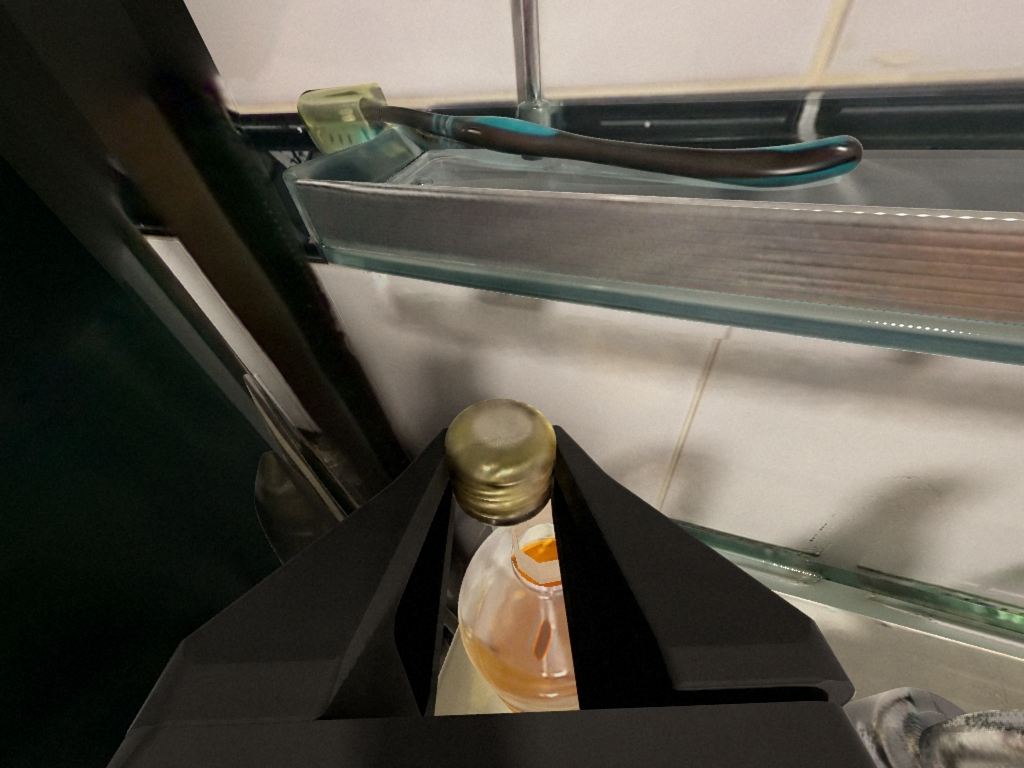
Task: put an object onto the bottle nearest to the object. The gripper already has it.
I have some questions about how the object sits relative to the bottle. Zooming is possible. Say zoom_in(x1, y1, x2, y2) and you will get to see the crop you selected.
zoom_in(400, 410, 610, 620)
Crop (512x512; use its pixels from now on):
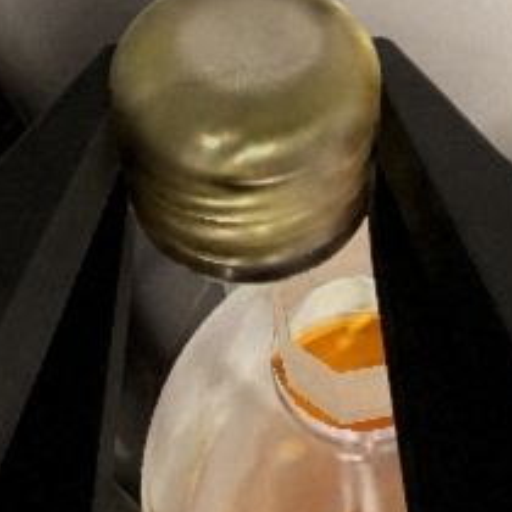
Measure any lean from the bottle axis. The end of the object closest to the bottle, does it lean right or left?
It leans left.
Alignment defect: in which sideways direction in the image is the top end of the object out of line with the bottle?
Right
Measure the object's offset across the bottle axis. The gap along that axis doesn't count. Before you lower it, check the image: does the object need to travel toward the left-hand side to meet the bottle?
No
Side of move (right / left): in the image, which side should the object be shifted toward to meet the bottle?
Right
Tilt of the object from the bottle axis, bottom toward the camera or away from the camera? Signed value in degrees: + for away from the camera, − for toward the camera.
1
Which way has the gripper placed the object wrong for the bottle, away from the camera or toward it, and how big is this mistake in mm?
Away from the camera, 4 mm.
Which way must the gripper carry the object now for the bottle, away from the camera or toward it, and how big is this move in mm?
Toward the camera, 4 mm.
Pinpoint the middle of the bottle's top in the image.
(354, 294)
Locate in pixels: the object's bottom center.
(251, 164)
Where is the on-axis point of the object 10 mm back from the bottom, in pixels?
(250, 115)
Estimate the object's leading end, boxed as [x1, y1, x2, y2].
[125, 63, 375, 284]
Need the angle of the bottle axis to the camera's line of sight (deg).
24°
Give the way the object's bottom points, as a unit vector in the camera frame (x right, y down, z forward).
[-0.01, 0.69, 0.72]
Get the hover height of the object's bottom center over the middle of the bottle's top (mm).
30 mm
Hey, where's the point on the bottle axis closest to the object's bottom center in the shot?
(343, 178)
